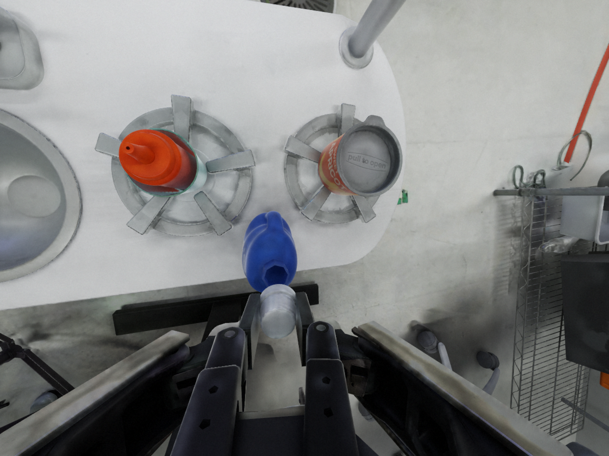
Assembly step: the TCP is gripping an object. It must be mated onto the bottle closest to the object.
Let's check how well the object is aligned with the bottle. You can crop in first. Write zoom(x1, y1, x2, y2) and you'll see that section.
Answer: zoom(240, 230, 340, 330)
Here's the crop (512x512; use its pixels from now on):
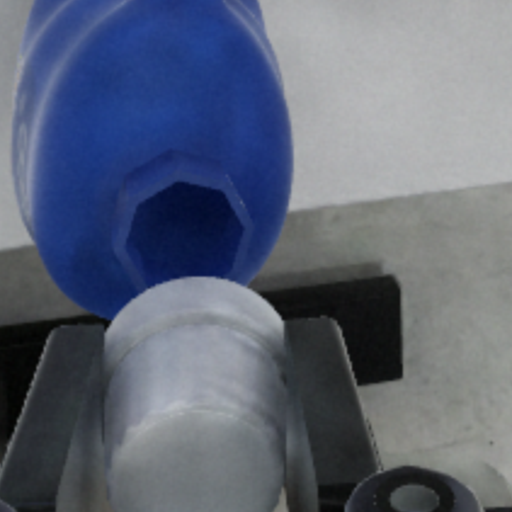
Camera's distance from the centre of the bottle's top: 15.9 cm
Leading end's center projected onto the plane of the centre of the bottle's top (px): (182, 312)

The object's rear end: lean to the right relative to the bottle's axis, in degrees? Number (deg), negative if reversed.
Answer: -8

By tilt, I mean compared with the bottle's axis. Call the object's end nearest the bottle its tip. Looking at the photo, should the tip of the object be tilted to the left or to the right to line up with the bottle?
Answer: To the left.
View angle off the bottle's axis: 21°

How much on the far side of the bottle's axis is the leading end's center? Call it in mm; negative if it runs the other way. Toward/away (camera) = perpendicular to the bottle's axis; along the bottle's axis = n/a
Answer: +10
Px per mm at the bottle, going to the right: 7.3
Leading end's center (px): (196, 364)

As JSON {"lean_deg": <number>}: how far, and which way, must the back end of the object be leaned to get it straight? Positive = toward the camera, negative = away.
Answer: {"lean_deg": 2}

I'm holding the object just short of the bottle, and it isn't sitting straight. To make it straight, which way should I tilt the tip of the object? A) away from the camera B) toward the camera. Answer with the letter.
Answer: A
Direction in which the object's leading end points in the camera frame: [-0.11, -0.21, 0.97]
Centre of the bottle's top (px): (185, 238)
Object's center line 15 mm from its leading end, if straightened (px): (212, 424)

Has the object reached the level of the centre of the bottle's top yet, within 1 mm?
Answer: No
